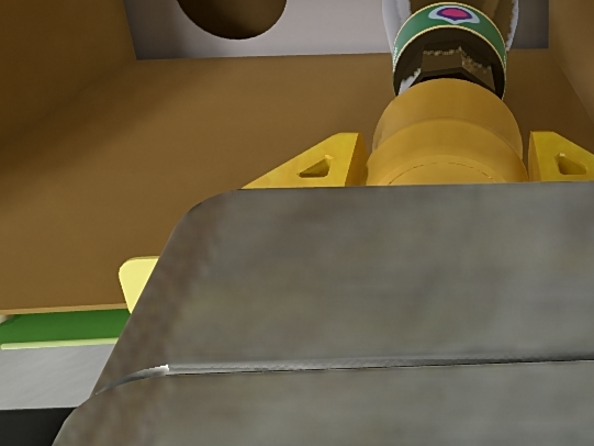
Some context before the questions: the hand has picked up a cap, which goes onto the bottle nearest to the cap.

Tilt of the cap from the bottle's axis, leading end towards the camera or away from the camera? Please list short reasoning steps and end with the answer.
Leading end at (448, 147)
10 mm back along its center line: (447, 167)
If it were straight, that would be at (448, 164)
The difference has a component of 2.4 px away from the camera
At about 4.2 px/mm, that's 2.4 / 4.2 = 0.6 mm
Its back end leans asin(0.6 / 10) = 3° that way, so its leading end points towards the camera
Answer: Towards
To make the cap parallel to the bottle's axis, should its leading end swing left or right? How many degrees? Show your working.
Leading end at (448, 147)
10 mm back along its center line: (447, 167)
If it were straight, that would be at (448, 164)
The difference has a component of 0.6 px left
At about 4.61 px/mm, that's 0.6 / 4.61 = 0.1 mm
Its back end leans asin(0.1 / 10) = 1° that way, so its leading end points right
Answer: 1° left
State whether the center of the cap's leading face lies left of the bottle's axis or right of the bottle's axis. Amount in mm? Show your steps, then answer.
Leading end at (448, 147), bottle at (448, 117)
Gap along the axis ≈ 26.3 mm
Pushed straight on, it lands at (449, 109)
Its miss has a component of 0.1 px right
Scale that way ≈ 3.77 px/mm
Offset = 0.1 / 3.77 = 0.0 mm
Answer: 0.0 mm
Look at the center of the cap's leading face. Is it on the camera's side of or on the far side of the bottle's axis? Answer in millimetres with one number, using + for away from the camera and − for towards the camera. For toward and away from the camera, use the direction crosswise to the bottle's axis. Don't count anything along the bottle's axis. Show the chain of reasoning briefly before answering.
Leading end at (448, 147), bottle at (448, 117)
Gap along the axis ≈ 26.3 mm
Pushed straight on, it lands at (449, 109)
Its miss has a component of 7.3 px towards the camera
Scale that way ≈ 3.55 px/mm
Offset = 7.3 / 3.55 = 2.1 mm
Answer: -2.1
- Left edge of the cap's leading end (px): (374, 145)
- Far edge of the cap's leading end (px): (447, 210)
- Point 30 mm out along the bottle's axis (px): (447, 162)
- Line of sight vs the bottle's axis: 20°
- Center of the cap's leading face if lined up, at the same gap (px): (448, 155)
